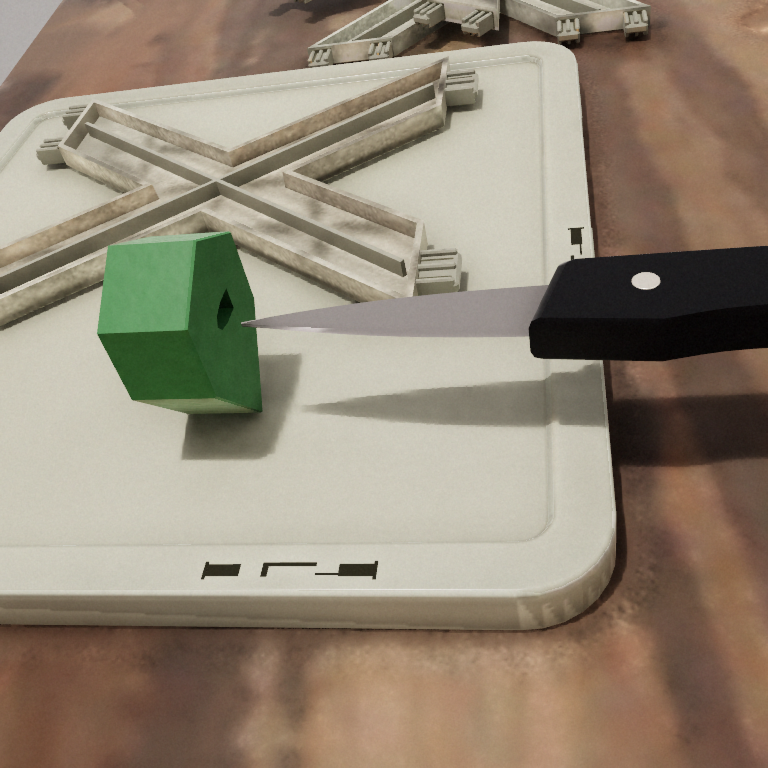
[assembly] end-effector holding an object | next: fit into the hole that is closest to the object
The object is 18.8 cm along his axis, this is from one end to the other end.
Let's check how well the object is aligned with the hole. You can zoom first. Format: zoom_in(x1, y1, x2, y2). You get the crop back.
zoom_in(160, 230, 340, 410)
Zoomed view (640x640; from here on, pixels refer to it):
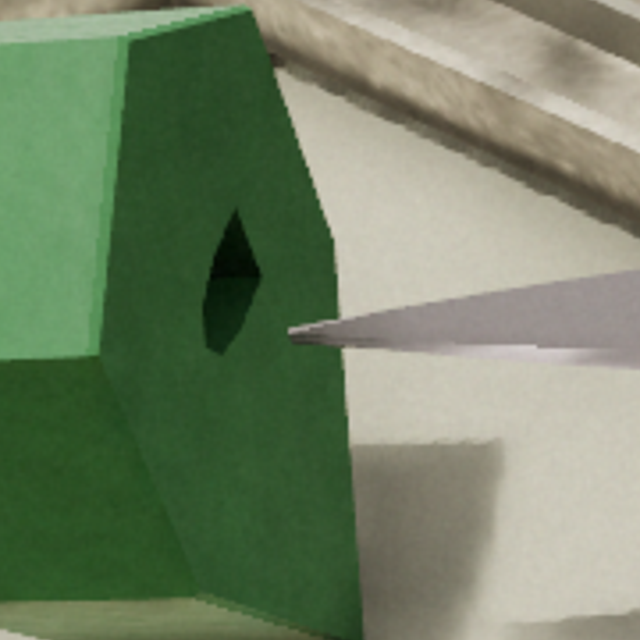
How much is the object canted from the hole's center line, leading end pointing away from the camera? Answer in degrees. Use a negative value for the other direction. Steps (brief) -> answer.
If it were straight, the object would be seen about 68° from end-on
It's seen about 68° from end-on
Its tail end leans 68 - 68 = 0°
=> 0
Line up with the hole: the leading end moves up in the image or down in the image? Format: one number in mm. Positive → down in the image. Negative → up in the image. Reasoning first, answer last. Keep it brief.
Leading end at (290, 337), hole at (227, 293)
Gap along the axis ≈ 4.0 mm
Pushed straight in, it lands at (233, 339)
Its miss has a component of 46.6 px down in the image
Scale that way ≈ 15.35 px/mm
Offset = 46.6 / 15.35 = 3.0 mm
=> -3.0
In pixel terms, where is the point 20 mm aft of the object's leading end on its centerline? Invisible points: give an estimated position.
(584, 325)
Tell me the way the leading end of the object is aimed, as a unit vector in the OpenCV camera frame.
[-0.97, 0.02, 0.23]
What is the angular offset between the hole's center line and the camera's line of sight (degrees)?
67 degrees
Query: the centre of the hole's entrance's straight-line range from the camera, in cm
21.0 cm
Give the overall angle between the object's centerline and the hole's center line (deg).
0 degrees
